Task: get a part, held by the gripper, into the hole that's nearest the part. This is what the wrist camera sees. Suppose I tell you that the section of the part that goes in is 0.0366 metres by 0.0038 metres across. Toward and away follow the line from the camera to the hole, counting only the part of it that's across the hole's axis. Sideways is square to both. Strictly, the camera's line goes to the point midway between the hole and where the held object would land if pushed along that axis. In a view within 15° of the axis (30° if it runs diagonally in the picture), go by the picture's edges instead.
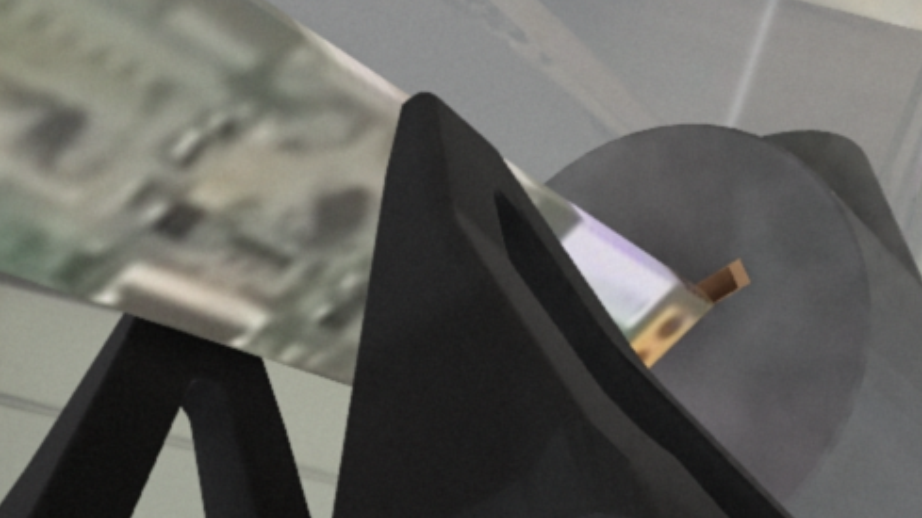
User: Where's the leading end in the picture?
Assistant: [630, 372]
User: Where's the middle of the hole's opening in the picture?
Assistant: [640, 332]
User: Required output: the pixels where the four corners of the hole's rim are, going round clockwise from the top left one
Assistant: [548, 375], [728, 266], [738, 287], [555, 396]
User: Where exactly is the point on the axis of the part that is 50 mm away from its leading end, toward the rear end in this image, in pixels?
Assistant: [464, 291]
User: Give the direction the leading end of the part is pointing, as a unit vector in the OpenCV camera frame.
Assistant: [0.54, 0.36, 0.76]
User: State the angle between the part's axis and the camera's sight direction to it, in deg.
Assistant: 29.8°
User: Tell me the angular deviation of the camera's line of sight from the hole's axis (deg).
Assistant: 34.5°
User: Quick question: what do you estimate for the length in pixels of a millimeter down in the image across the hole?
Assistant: 5.9
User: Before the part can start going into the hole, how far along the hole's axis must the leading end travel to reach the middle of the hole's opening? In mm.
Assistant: 2 mm
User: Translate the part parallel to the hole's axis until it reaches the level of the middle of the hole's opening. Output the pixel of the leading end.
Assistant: [635, 375]
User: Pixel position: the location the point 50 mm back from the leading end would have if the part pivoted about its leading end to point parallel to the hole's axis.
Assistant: [455, 265]
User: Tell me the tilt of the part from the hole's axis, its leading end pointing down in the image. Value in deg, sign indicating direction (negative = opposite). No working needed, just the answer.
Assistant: -2.7
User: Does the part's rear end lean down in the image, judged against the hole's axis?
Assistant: yes
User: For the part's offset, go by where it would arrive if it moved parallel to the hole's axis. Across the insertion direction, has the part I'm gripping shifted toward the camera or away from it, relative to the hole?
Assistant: It has shifted toward the camera.
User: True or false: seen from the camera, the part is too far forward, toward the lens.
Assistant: True
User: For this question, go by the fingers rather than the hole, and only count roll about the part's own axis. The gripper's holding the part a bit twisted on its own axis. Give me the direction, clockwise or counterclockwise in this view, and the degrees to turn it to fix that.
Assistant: Clockwise, 15.9°
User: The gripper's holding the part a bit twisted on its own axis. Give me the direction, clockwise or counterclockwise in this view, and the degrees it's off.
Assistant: Counterclockwise, 15.9°
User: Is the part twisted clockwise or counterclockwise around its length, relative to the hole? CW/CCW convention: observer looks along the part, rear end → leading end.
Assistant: counterclockwise
